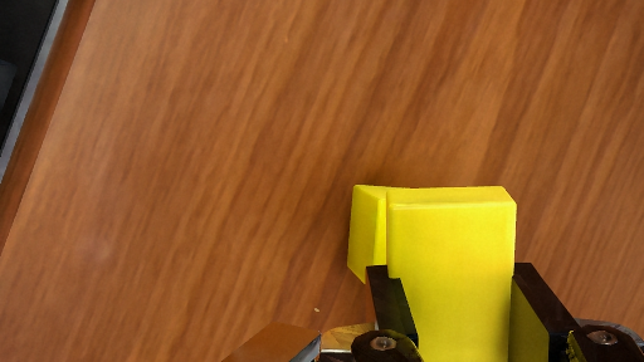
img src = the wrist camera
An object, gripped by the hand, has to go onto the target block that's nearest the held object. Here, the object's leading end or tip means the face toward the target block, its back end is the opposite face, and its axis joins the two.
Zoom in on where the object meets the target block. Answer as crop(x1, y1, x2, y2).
crop(250, 62, 550, 362)
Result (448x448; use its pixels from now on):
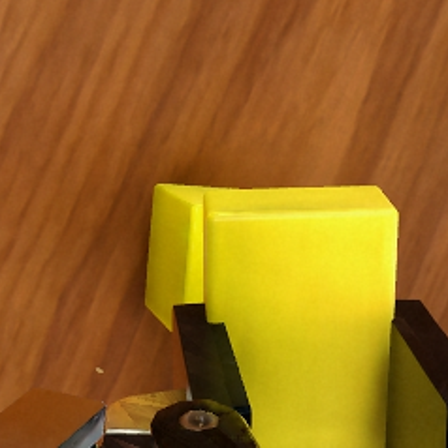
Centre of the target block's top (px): (253, 278)
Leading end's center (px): (287, 357)
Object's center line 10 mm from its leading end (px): (298, 383)
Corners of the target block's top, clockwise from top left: (192, 203), (327, 211), (310, 350), (177, 346)
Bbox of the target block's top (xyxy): [177, 203, 327, 350]
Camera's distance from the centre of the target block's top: 21.3 cm
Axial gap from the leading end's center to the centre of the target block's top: 35.7 mm
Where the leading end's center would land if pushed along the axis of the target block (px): (221, 303)
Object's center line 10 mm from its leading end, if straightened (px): (311, 377)
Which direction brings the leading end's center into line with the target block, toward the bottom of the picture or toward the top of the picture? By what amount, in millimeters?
4.9 mm up
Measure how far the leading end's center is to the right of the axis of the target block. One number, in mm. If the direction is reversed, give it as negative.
-6.8
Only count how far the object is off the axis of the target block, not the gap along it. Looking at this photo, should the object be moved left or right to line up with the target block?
It should be moved right.
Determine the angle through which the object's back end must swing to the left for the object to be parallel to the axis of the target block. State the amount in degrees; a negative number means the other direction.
-12
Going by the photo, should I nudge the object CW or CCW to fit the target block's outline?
Nudge it 8° CW.
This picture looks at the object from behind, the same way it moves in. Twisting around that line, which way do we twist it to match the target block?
Clockwise.
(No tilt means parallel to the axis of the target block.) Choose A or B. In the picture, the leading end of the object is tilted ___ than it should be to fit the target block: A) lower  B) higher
B
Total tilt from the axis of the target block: 13°
